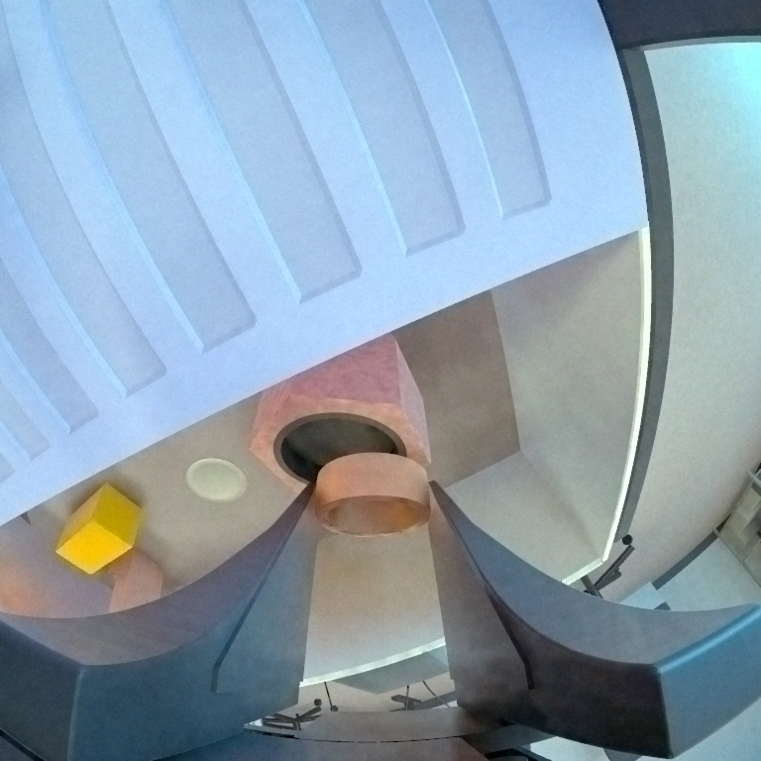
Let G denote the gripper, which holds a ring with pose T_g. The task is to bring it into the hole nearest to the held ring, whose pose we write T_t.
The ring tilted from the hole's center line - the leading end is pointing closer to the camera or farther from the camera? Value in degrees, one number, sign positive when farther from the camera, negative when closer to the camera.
-4.8

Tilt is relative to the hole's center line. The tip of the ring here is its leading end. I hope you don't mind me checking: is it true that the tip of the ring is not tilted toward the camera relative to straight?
No

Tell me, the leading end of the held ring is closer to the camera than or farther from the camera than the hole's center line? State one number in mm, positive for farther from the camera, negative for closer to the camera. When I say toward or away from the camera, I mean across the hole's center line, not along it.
10.1

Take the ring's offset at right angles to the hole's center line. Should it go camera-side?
Yes.

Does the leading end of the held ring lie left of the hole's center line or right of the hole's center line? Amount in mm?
12.1 mm right

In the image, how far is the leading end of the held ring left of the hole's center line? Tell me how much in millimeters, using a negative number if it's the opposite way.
-12.1
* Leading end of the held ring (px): (372, 480)
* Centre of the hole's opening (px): (339, 457)
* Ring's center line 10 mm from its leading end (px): (372, 504)
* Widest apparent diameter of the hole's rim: 118 px
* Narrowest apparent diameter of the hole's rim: 69 px
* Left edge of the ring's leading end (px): (317, 478)
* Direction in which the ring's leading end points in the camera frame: [-0.02, -0.73, 0.68]
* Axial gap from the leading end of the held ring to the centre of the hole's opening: 2.7 mm
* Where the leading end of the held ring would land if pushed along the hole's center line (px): (372, 474)
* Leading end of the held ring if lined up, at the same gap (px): (339, 464)
